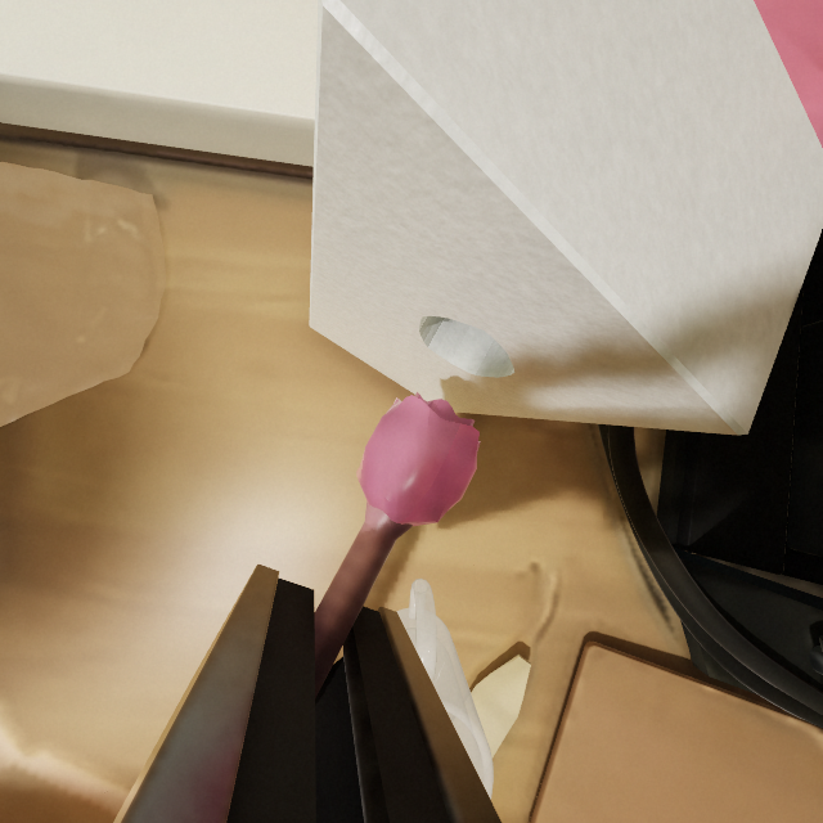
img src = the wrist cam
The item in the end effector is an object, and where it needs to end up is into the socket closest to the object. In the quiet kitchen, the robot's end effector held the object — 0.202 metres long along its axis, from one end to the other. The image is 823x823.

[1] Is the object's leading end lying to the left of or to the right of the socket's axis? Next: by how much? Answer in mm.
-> 2 mm right

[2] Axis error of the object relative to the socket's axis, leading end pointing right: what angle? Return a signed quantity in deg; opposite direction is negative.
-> 0

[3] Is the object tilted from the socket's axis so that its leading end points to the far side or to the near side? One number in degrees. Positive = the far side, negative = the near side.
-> -1
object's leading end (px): (445, 407)
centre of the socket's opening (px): (463, 350)
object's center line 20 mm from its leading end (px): (396, 500)
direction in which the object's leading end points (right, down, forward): [0.47, -0.87, 0.13]
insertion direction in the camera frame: [0.48, -0.87, 0.14]
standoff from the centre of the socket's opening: 12 mm
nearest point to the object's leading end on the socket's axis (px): (435, 402)
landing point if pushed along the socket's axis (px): (473, 355)
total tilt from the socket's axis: 1°
